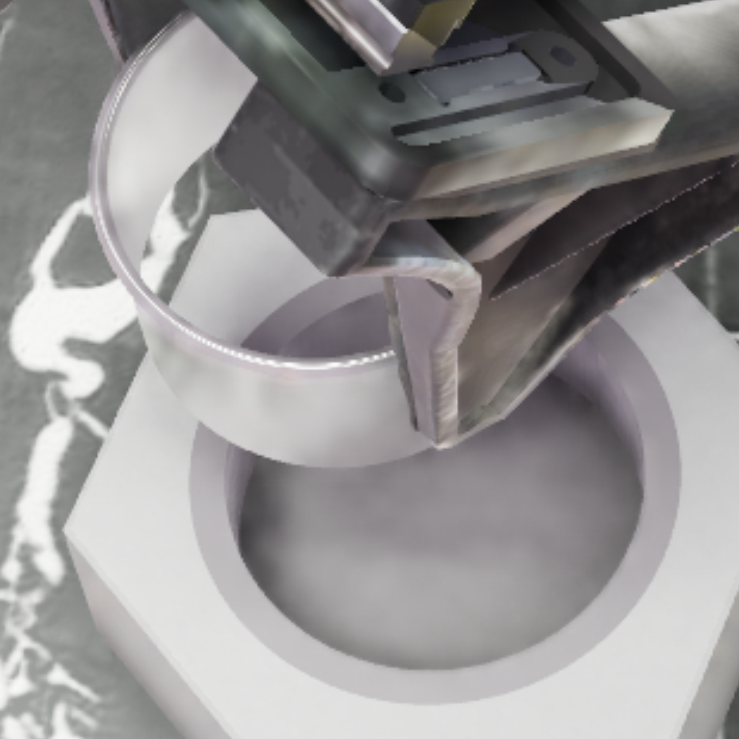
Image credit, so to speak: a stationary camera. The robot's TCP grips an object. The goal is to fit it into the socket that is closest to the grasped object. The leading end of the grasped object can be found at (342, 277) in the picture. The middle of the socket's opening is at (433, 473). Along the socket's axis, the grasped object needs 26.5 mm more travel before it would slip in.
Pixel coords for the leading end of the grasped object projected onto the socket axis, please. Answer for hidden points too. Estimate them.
(422, 395)
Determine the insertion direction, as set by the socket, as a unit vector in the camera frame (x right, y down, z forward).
[0.09, 0.40, 0.91]
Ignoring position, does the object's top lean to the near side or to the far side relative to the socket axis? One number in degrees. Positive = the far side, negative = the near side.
0
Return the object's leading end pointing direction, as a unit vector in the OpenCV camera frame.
[0.09, 0.40, 0.91]
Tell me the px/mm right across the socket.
7.1
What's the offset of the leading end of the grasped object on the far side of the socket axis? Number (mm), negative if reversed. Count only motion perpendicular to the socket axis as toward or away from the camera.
19.5
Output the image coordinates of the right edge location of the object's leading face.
(547, 244)
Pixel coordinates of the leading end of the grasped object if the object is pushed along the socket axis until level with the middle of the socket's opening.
(356, 359)
